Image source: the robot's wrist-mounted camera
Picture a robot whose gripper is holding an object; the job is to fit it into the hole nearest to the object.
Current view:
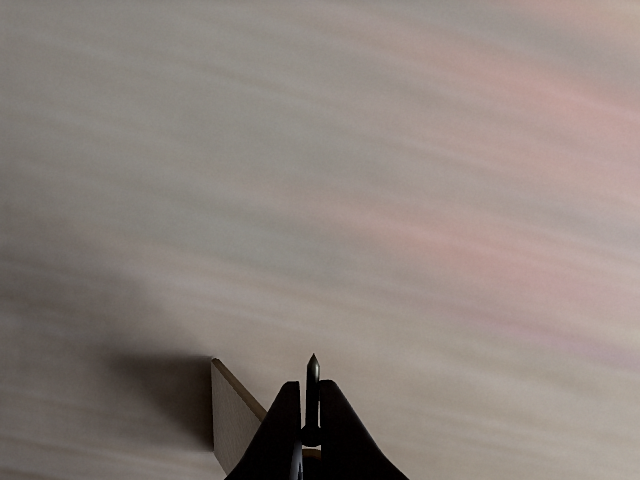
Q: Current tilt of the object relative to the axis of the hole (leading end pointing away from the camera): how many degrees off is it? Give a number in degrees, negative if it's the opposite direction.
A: -1

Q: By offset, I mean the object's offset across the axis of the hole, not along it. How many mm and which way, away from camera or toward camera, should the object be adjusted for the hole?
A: 2 mm toward the camera.

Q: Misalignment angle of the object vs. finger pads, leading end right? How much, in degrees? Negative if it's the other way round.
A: -3

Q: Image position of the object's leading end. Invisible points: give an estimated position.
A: (311, 438)

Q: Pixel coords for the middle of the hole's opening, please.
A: (308, 467)

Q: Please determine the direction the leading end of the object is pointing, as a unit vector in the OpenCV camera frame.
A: [-0.03, 0.97, 0.23]

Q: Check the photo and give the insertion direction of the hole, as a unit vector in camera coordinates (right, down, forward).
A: [-0.02, 0.97, 0.25]

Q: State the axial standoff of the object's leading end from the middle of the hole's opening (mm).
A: 6 mm

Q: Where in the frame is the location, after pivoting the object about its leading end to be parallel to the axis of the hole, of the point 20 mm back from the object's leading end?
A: (312, 353)

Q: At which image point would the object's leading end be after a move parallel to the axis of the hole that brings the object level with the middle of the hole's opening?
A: (310, 461)

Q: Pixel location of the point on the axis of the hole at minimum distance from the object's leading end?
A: (309, 444)
